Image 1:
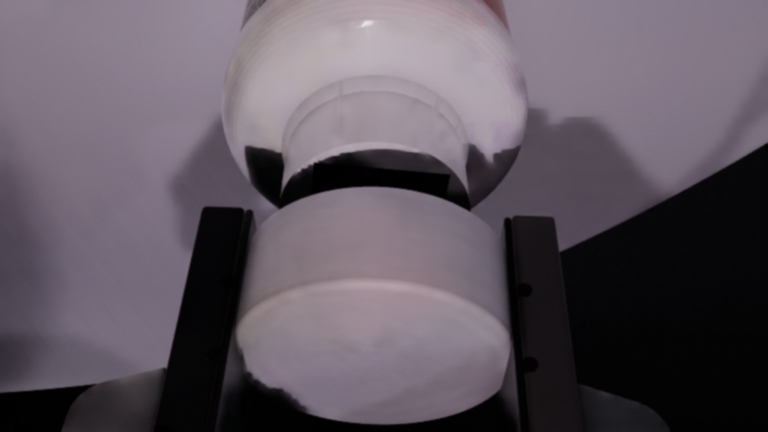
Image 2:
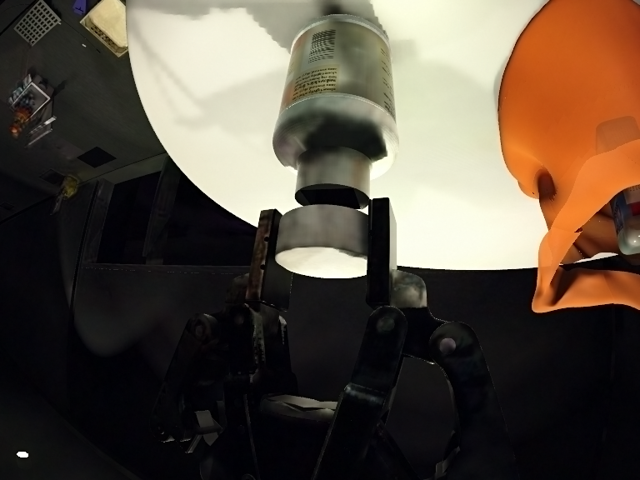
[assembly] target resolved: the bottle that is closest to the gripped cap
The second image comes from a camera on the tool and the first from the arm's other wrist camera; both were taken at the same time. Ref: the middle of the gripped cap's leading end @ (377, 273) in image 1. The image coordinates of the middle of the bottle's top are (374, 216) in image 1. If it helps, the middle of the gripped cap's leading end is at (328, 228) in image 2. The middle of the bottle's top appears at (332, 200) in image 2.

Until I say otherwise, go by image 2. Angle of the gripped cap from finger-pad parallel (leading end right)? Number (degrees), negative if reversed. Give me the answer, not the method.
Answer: -0.1
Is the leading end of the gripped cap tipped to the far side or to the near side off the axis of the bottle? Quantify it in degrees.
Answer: far side, 6.5°
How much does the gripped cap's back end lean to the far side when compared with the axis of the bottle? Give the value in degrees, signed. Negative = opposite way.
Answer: -6.5
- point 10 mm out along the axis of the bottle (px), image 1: (374, 262)
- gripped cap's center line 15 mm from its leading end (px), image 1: (373, 362)
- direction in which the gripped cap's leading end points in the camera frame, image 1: [0.04, -0.77, 0.64]
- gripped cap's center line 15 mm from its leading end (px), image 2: (326, 264)
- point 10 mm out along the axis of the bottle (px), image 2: (330, 223)
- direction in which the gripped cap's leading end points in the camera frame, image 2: [0.08, -0.93, 0.37]
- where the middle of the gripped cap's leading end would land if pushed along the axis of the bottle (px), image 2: (331, 200)
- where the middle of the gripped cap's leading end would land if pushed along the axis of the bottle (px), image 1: (377, 217)
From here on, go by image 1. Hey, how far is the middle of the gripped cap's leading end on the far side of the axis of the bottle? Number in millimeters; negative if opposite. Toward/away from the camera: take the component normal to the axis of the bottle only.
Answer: 0
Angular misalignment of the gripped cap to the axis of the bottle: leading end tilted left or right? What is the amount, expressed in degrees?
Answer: right, 2.4°
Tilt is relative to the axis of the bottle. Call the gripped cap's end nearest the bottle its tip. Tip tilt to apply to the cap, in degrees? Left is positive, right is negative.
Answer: +2.4°
